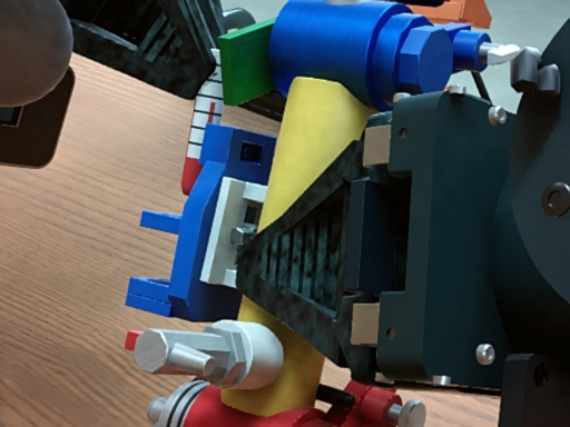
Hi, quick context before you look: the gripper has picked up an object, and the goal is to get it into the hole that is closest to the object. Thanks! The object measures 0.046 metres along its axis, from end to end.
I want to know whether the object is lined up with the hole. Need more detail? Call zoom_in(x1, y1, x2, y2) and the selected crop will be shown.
zoom_in(120, 80, 270, 230)
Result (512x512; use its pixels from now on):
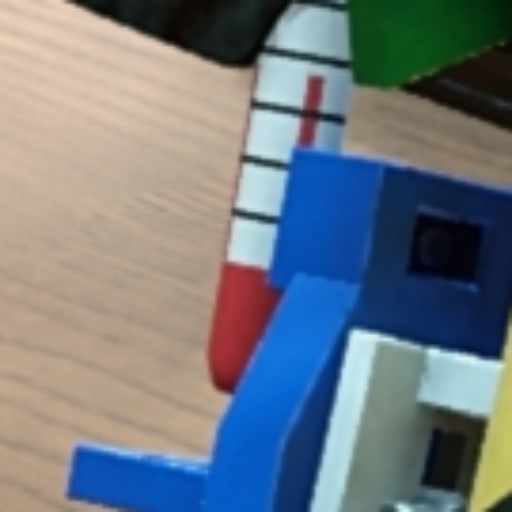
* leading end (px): (248, 395)
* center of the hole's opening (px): (192, 465)
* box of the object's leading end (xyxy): [206, 388, 290, 403]
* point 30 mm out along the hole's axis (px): (256, 142)
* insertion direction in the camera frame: [-0.20, 0.98, 0.02]
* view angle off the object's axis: 86.1 degrees
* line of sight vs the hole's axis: 87.9 degrees
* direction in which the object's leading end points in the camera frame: [-0.18, 0.98, 0.07]
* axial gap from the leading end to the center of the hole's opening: 7.2 mm
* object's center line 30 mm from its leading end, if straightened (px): (312, 75)
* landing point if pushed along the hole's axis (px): (233, 472)

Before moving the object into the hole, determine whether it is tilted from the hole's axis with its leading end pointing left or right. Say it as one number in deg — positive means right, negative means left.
+1.4
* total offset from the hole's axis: 5.3 mm
